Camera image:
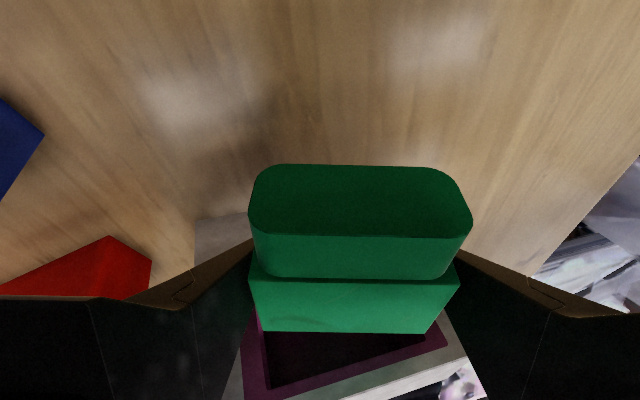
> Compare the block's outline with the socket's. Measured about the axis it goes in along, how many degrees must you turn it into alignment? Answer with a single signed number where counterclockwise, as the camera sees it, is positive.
+16 degrees

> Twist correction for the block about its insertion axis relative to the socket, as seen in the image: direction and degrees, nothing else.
counterclockwise 16°

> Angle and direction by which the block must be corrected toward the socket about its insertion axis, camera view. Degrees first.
16° counterclockwise

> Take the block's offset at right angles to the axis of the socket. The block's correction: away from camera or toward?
Toward the camera.

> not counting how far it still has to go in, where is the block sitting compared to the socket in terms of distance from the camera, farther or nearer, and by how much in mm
farther, 7 mm

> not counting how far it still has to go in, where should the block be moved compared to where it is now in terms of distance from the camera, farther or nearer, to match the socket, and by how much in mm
nearer, 7 mm
